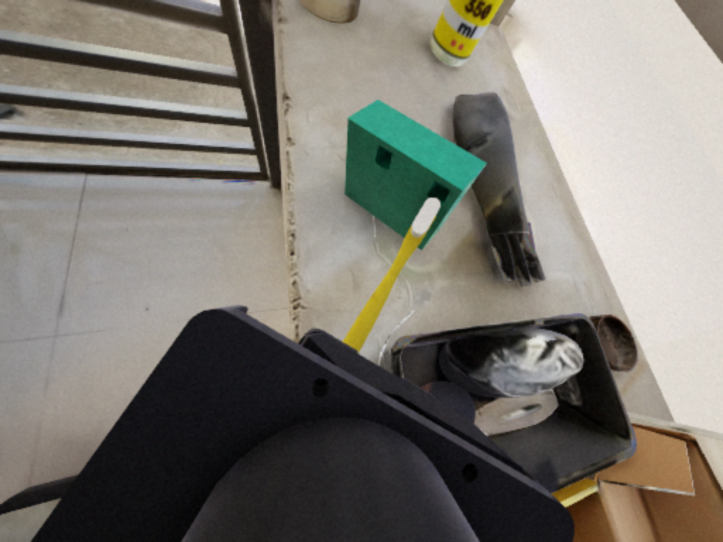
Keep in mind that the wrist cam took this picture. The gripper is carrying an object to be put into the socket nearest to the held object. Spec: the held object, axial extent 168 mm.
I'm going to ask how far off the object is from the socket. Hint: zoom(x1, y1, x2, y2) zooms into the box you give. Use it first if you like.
zoom(360, 120, 510, 270)
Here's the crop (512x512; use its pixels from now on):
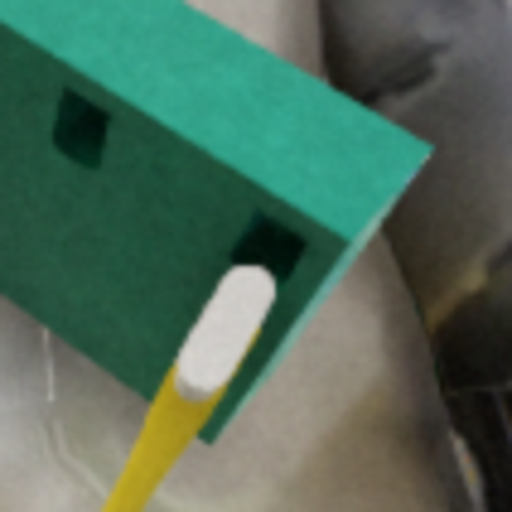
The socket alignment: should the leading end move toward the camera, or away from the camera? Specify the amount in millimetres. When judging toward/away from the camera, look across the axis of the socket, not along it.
1.2 mm toward
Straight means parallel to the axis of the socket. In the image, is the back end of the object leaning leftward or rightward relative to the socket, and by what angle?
Rightward, 12°
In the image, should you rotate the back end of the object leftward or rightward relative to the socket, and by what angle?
Leftward, 12°
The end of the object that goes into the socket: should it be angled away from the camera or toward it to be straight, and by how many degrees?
Away from the camera, 12°
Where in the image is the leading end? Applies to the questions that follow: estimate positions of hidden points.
[252, 283]
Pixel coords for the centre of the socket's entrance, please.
[265, 253]
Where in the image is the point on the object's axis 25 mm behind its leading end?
[197, 378]
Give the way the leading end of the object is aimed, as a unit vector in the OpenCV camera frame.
[0.52, -0.84, 0.19]
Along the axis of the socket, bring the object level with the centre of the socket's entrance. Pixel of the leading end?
[270, 264]
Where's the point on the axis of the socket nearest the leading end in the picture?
[247, 272]
